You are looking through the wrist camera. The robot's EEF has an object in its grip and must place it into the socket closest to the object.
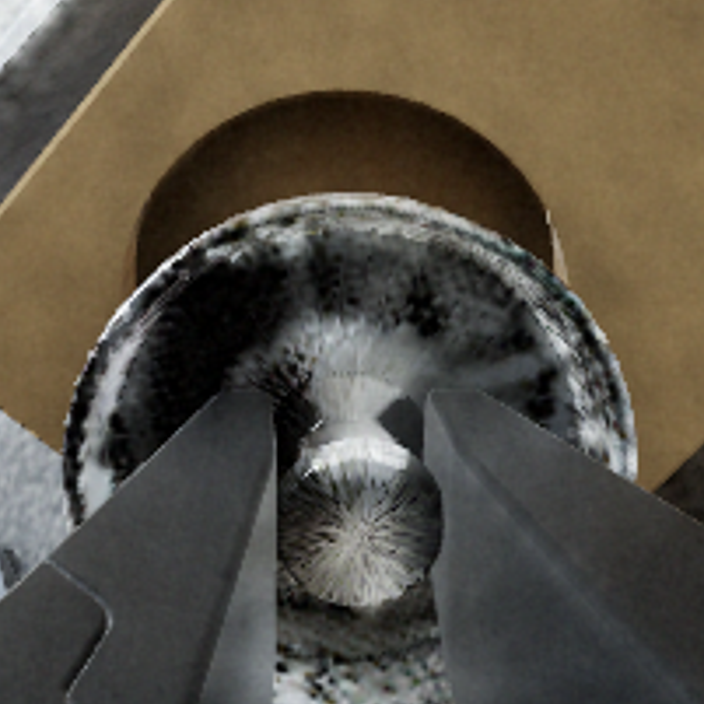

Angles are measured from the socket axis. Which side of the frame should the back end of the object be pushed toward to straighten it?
Left
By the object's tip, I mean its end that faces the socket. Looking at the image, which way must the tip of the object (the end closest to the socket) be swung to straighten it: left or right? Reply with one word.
right
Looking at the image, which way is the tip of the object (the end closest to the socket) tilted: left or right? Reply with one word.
left
